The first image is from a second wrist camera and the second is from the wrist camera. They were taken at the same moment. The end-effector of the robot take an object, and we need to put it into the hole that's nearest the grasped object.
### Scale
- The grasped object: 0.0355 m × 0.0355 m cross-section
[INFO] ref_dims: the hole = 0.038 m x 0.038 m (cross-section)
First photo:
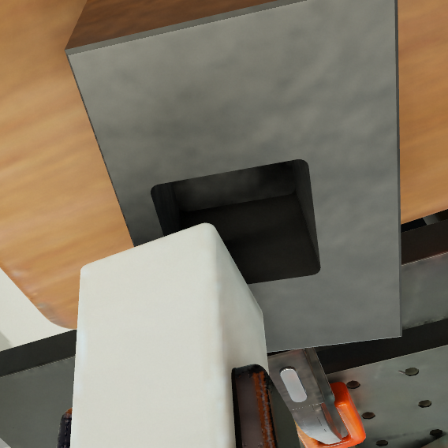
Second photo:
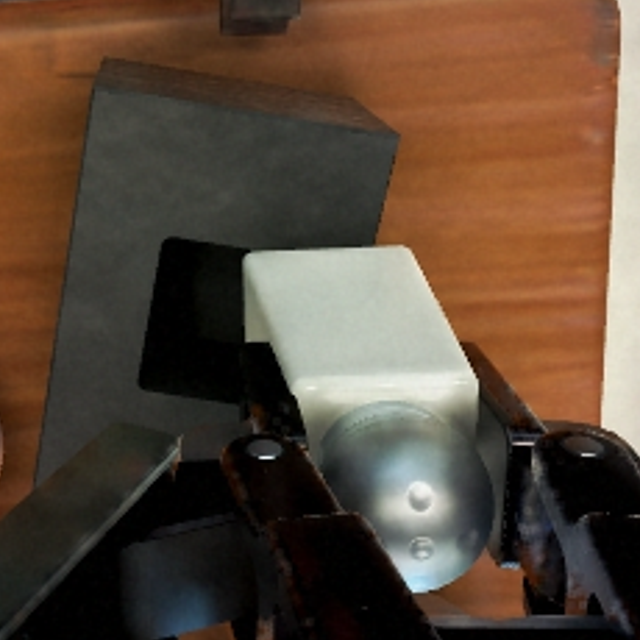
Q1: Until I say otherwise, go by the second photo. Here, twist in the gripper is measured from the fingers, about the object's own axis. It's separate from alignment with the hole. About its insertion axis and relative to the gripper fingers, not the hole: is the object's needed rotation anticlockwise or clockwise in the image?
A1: clockwise

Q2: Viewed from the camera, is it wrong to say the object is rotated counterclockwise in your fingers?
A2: No

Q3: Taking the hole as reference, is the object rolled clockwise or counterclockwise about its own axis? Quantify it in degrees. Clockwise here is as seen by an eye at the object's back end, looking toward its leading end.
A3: counterclockwise, 12°

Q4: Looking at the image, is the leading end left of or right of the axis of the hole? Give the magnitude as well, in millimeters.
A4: right, 20.0 mm

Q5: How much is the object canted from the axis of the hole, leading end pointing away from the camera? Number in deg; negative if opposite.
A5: +1

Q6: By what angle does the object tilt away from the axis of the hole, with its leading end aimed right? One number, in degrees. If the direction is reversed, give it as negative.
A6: +1
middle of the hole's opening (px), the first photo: [238, 232]
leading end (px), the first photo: [173, 289]
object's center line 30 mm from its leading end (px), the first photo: [176, 400]
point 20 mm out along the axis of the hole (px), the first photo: [247, 291]
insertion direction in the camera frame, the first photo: [0.05, -0.53, 0.85]
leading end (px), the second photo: [326, 325]
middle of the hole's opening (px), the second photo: [231, 327]
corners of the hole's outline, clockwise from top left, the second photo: [162, 235], [331, 261], [296, 414], [135, 389]
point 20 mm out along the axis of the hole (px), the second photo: [239, 365]
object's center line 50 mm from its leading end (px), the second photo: [376, 441]
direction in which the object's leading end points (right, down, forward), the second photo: [0.03, -0.25, 0.97]
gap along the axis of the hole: 9.1 mm
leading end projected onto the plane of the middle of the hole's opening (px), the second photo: [319, 309]
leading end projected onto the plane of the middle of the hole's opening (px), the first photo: [173, 263]

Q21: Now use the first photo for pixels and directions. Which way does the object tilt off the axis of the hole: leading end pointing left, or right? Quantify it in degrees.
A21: left, 1°
